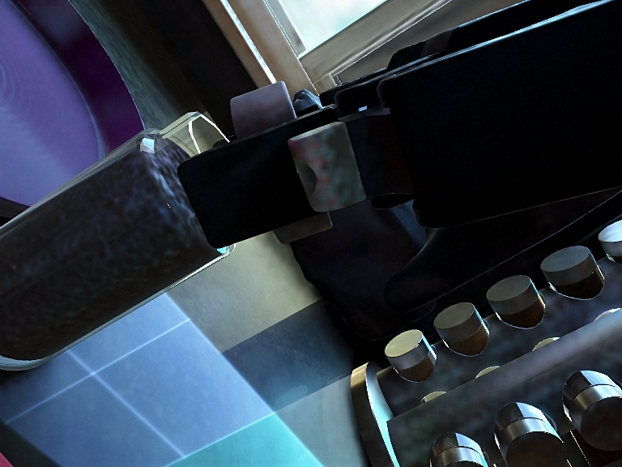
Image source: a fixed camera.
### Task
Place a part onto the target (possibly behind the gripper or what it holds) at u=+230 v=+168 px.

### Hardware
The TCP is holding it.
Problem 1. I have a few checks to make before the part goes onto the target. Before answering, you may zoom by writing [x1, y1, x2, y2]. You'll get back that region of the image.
[110, 60, 380, 330]
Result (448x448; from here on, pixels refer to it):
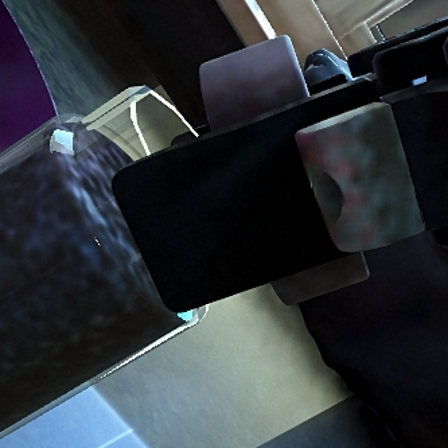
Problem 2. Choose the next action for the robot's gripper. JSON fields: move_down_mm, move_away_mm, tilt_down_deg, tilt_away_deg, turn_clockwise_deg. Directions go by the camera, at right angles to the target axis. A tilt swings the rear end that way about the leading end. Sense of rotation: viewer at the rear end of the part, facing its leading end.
{"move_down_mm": -5.4, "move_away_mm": -0.2, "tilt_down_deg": -13, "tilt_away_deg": -5, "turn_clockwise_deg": 0}
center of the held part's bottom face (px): (247, 187)
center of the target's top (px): (199, 179)
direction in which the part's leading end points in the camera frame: [-0.95, 0.32, 0.05]
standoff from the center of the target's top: 6.3 mm
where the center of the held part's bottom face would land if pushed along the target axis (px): (217, 206)
